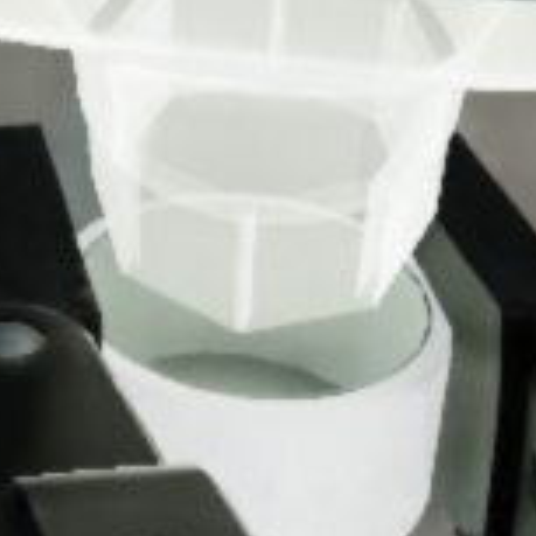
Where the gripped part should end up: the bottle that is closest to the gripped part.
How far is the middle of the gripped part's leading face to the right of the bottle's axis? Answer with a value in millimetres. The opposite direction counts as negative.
0
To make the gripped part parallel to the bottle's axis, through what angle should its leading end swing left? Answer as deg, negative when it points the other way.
2
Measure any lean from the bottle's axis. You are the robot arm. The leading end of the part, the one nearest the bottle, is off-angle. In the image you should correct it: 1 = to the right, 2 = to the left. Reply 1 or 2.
2
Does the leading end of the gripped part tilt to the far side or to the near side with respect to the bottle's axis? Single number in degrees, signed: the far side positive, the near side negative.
23
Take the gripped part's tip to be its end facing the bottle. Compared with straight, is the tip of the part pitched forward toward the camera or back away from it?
The tip is pitched back away from the camera.
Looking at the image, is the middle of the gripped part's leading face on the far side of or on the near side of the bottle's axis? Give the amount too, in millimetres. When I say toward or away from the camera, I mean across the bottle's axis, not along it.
3 mm to the near side
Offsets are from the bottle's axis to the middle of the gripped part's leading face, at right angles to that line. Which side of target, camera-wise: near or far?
Near.
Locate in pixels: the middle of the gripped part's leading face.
[249, 292]
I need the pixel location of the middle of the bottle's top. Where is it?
[259, 192]
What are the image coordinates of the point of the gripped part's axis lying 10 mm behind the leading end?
[239, 398]
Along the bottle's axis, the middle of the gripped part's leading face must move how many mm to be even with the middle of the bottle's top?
9 mm
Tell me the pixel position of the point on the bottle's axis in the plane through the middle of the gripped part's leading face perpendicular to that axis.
[255, 262]
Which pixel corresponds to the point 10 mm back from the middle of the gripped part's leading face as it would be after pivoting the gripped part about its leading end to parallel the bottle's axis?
[245, 363]
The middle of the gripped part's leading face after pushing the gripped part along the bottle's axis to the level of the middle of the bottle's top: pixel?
[254, 223]
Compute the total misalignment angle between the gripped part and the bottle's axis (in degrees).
23
